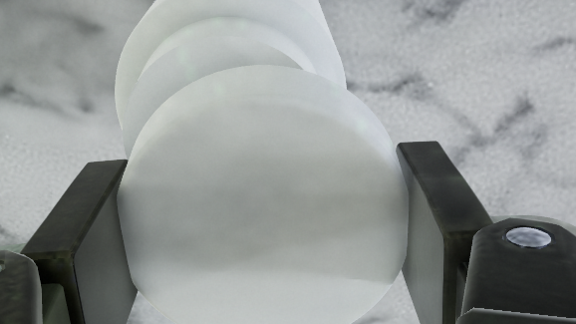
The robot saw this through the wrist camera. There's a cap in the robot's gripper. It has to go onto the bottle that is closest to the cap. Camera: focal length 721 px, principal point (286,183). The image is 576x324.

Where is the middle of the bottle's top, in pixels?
(227,138)
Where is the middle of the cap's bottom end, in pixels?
(264,194)
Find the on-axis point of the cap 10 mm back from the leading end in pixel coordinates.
(264,224)
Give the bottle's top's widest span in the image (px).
209 px
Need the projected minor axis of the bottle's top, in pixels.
192 px
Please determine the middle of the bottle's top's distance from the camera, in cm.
14.2 cm
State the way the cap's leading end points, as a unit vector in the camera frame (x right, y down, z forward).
[-0.02, -0.48, 0.88]
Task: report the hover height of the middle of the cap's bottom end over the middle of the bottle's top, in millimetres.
20.3 mm
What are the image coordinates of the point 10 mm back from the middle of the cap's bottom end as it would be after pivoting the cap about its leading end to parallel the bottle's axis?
(264,221)
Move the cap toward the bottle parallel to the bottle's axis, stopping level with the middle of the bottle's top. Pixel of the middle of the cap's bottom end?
(263,149)
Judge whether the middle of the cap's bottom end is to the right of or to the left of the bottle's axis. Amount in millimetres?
right, 7.3 mm
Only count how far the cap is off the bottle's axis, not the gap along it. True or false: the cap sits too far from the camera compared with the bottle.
True
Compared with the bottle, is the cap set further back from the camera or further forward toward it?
Further back
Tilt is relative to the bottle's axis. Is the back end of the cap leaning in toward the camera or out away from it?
away
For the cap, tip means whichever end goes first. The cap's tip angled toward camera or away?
toward
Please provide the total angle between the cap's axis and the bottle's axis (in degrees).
4 degrees
